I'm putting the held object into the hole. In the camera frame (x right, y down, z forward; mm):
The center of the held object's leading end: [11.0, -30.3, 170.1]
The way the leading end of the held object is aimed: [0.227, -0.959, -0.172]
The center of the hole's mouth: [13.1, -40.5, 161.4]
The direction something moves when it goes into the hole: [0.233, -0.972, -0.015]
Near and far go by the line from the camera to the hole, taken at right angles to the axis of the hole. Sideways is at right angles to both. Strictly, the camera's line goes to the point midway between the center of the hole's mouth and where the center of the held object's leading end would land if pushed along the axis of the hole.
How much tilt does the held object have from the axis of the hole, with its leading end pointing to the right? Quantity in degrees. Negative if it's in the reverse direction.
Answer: 0
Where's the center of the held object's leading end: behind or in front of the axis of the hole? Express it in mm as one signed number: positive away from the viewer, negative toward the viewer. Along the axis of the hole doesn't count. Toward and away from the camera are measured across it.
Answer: +8.5
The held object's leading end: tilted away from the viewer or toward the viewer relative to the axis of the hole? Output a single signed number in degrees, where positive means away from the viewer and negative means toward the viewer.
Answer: -9
